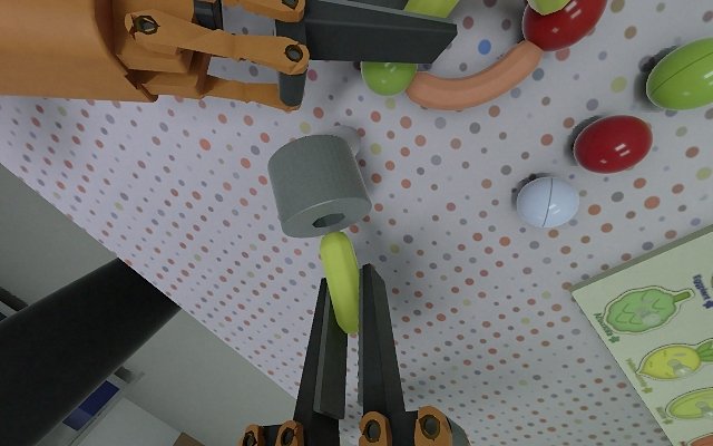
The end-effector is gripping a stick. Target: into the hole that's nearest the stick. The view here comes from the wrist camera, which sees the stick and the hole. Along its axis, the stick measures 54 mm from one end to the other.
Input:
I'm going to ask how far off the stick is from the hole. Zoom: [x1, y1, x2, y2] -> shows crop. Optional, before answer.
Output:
[230, 130, 430, 330]
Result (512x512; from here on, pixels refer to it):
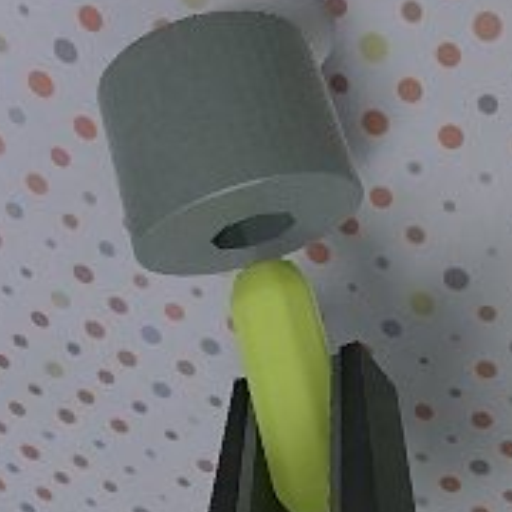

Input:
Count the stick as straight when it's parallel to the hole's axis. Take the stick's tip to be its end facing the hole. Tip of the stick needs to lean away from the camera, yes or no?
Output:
Yes

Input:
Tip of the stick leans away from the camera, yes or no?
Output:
No

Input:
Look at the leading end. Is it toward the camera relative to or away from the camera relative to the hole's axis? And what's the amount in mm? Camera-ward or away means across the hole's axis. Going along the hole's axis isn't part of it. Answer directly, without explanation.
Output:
Away, 1.8 mm

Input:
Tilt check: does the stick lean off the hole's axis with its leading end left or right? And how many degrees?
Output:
Right, 2°

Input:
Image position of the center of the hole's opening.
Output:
(253, 231)

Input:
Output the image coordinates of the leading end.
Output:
(263, 266)

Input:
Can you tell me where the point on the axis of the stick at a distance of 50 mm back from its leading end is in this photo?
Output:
(323, 495)

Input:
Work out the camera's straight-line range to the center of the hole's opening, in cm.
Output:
15.0 cm

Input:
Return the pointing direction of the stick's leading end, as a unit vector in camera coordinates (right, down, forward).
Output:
[-0.27, -0.93, 0.24]

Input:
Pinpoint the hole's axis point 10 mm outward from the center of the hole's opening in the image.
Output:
(266, 272)

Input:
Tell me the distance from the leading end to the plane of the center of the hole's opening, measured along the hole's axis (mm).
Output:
7.9 mm

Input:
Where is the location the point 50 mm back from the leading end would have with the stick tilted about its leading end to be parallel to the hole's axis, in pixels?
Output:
(332, 494)

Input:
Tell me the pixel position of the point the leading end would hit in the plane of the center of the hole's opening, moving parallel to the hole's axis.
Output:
(254, 234)

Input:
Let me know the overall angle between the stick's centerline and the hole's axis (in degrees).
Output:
4°
